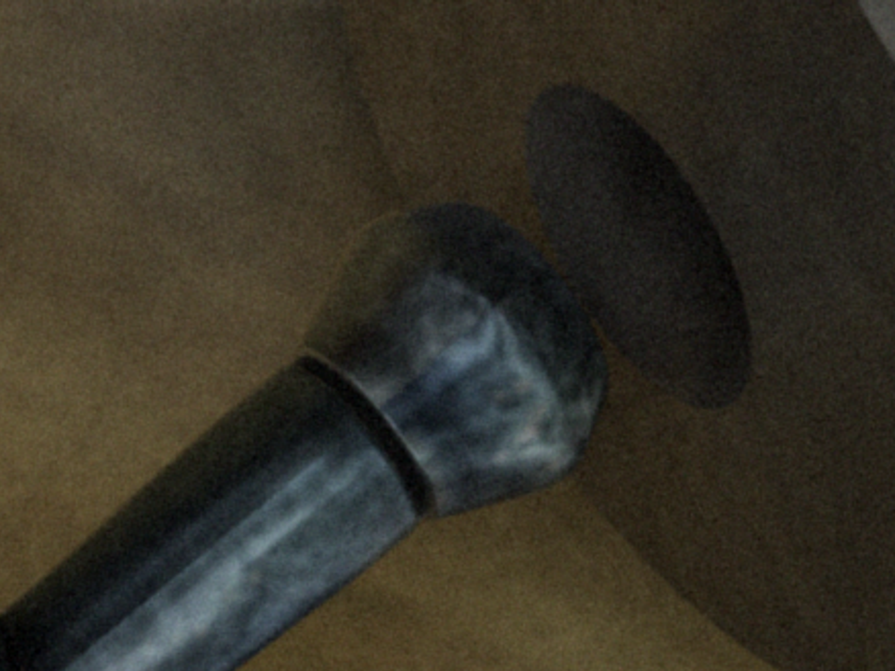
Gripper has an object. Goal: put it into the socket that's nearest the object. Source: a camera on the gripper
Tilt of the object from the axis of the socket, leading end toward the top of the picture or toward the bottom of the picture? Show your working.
Leading end at [529, 299]
10 mm back along its center line: [305, 483]
If it were straight, that would be at [285, 454]
The difference has a component of 34.9 px toward the bottom of the picture
At about 29.19 px/mm, that's 34.9 / 29.19 = 1.2 mm
Its back end leans asin(1.2 / 10) = 7° that way, so its leading end points toward the top of the picture
=> Up

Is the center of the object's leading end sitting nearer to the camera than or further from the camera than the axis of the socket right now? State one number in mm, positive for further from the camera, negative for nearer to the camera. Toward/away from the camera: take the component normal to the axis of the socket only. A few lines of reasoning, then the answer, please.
Leading end at [529, 299], socket at [632, 251]
Gap along the axis ≈ 4.1 mm
Pushed straight in, it lands at [629, 235]
Its miss has a component of 5.9 px nearer to the camera
Scale that way ≈ 12.15 px/mm
Offset = 5.9 / 12.15 = 0.5 mm
=> -0.5

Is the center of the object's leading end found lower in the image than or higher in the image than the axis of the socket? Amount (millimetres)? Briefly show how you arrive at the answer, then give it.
Leading end at [529, 299], socket at [632, 251]
Gap along the axis ≈ 4.1 mm
Pushed straight in, it lands at [629, 235]
Its miss has a component of 15.0 px toward the top of the picture
Scale that way ≈ 29.01 px/mm
Offset = 15.0 / 29.01 = 0.5 mm
=> Higher, 0.5 mm
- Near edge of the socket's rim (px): [704, 207]
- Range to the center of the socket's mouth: 7.1 cm
